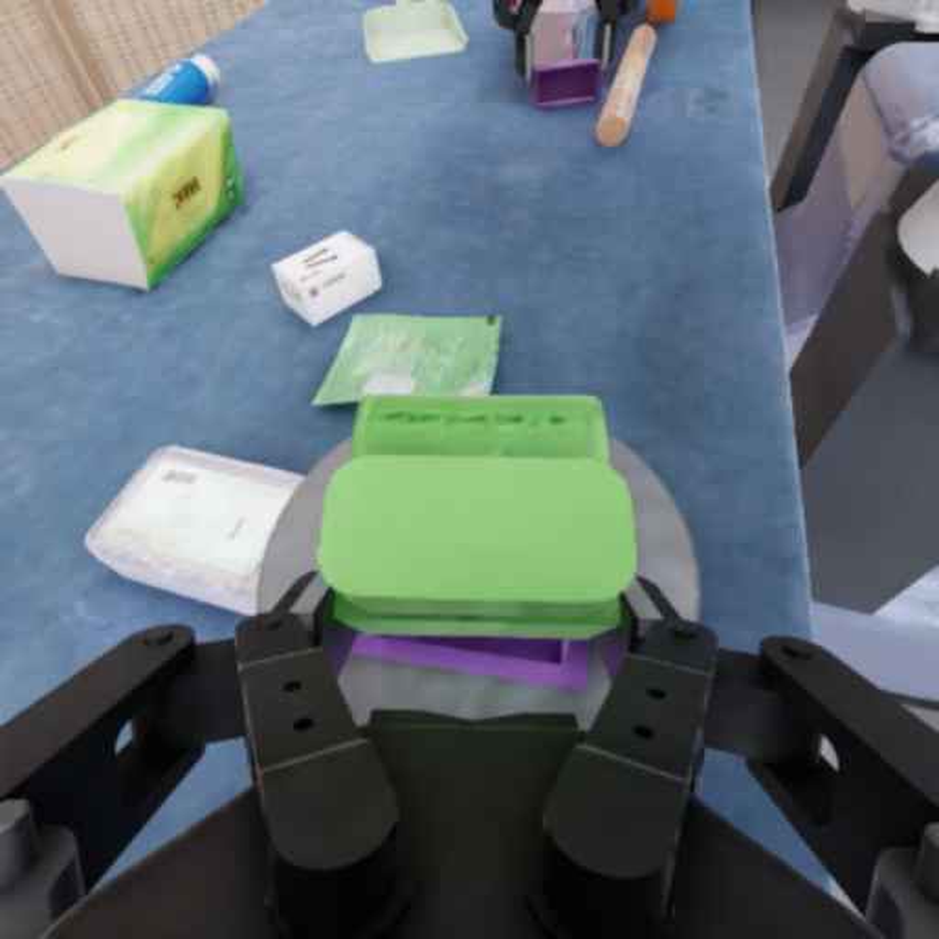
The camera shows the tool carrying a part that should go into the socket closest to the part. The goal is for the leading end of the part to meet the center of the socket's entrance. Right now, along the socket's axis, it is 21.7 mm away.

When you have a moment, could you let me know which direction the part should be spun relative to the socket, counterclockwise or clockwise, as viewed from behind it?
Clockwise
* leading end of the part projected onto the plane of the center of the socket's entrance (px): [481, 561]
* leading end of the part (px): [478, 528]

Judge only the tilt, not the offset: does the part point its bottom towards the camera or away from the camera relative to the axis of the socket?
away
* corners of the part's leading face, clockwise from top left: [382, 432], [577, 435], [589, 639], [364, 634]
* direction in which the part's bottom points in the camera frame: [0.02, 0.38, 0.93]
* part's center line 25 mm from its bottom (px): [478, 501]
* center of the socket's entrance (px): [473, 551]

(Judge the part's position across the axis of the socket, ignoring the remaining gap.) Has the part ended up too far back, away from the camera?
No

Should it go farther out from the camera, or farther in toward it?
Farther out from the camera, 4.0 mm.
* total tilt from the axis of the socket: 15°
